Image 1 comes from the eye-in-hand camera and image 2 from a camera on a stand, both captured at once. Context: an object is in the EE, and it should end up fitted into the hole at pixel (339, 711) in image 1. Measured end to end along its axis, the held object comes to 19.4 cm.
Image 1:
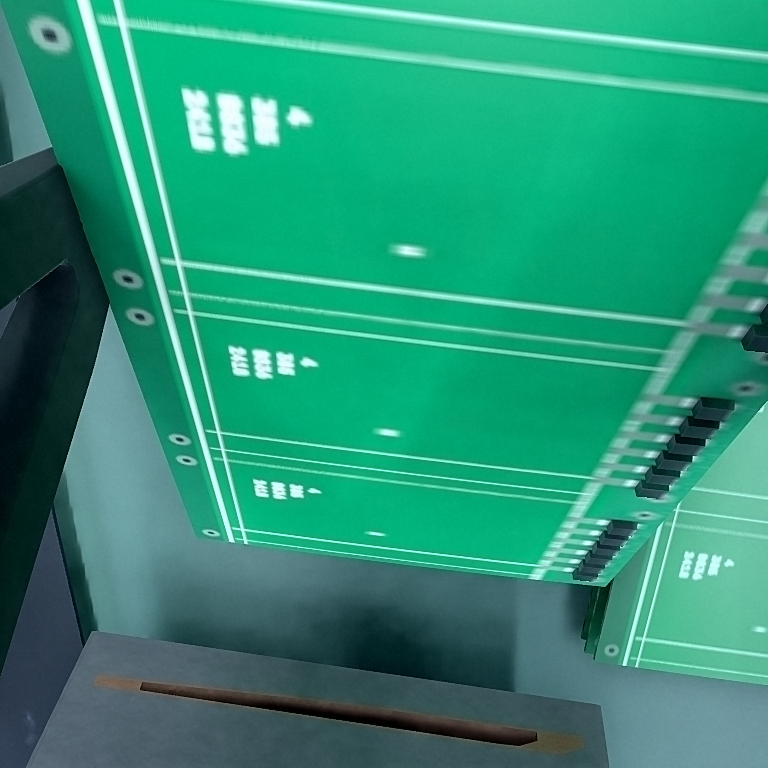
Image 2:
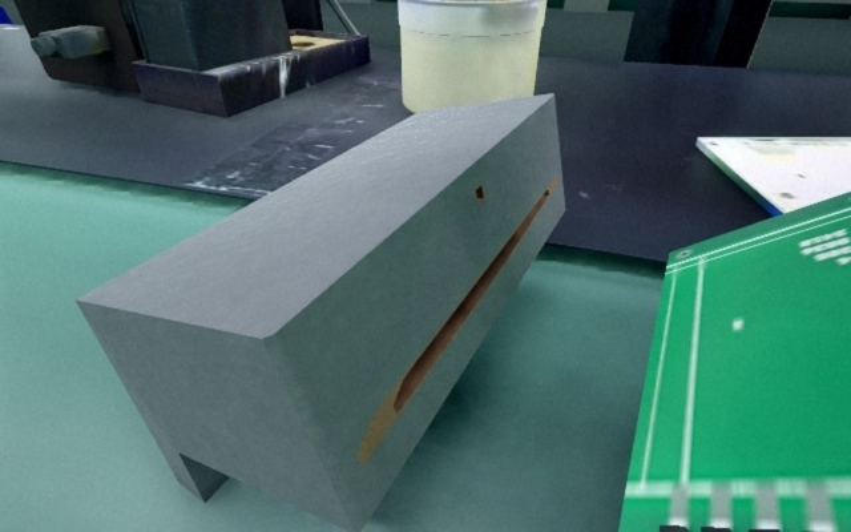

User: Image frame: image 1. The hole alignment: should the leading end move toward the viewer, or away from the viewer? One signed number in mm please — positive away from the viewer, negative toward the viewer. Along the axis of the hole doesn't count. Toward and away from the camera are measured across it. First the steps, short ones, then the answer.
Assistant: Image 1: leading end at [400, 559], hole at [339, 711]
Image 2: leading end at [650, 366], hole at [493, 269]
Let g be the gap along the axis, d the offset away from image 1's camera, and s the offset to the right in image 1
s ≈ 7.7 mm
In image 1 it looks 28.8 mm out along the axis: 0.58 g + 0.81 d - 0.03 s = 28.8
In image 2 it looks 28.9 mm out along the axis: 0.92 g + 0.21 d - 0.34 s = 28.9
Solving: g = 31.2 mm, d = 13.5 mm
Answer: -13.5

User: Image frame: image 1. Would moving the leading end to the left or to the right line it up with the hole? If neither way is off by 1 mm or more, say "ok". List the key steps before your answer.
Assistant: Leading end at [400, 559], hole at [339, 711]
Gap along the axis ≈ 31.3 mm
Pushed straight in, it lands at [383, 663]
Its miss has a component of 36.9 px to the right
Scale that way ≈ 4.78 px/mm
Offset = 36.9 / 4.78 = 7.7 mm
Answer: Left

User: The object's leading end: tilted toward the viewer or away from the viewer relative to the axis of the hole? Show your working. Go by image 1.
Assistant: If it were straight, the object would be seen about 45° from end-on
It's seen about 21° from end-on
Its back end leans 45 - 21 = 24° toward the viewer, so its leading end points away from the viewer
Answer: Away

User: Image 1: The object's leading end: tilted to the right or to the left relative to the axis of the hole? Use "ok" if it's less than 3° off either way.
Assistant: ok
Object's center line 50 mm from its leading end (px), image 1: [424, 438]
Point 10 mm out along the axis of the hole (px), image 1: [343, 679]
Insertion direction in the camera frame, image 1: [-0.11, 0.83, 0.55]
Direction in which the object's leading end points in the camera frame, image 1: [-0.05, 0.53, 0.85]
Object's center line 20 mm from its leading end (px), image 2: [782, 343]
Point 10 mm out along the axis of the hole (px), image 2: [539, 272]
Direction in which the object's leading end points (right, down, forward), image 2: [-0.68, 0.31, 0.66]
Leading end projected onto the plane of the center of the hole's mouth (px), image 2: [489, 341]
